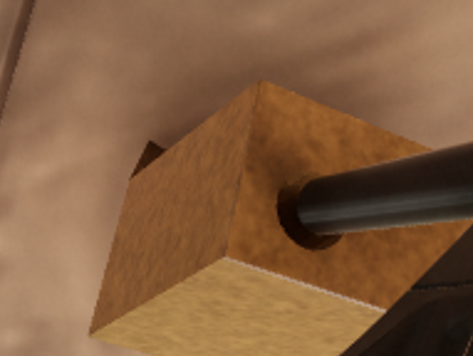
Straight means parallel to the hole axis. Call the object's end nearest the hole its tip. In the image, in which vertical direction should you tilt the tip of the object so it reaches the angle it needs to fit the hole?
Down

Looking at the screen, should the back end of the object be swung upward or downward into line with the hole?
upward

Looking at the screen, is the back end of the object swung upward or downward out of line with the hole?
downward
